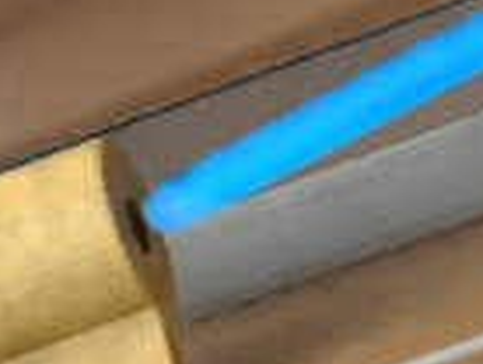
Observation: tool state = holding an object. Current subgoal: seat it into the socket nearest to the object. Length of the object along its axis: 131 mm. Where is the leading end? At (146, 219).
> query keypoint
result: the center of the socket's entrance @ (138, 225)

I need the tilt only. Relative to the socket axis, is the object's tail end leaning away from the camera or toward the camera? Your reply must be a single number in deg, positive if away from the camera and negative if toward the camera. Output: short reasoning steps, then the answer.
If it were straight, the object would be seen about 77° from end-on
It's seen about 81° from end-on
Its tail end leans 81 - 77 = 4° away from the camera, so its leading end points toward the camera
=> 4

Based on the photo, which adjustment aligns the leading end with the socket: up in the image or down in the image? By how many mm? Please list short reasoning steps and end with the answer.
Leading end at (146, 219), socket at (138, 225)
Gap along the axis ≈ 0.7 mm
Pushed straight in, it lands at (140, 221)
Its miss has a component of 3.0 px up in the image
Scale that way ≈ 9.12 px/mm
Offset = 3.0 / 9.12 = 0.3 mm
=> Down, 0.3 mm

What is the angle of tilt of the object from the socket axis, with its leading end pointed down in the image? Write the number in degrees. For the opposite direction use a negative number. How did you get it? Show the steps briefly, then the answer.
Leading end at (146, 219)
30 mm back along its center line: (386, 91)
If it were straight, that would be at (398, 126)
The difference has a component of 36.5 px up in the image
At about 9.17 px/mm, that's 36.5 / 9.17 = 4.0 mm
Its tail end leans asin(4.0 / 30) = 8° that way, so its leading end points down in the image
=> 8
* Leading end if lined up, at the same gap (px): (144, 223)
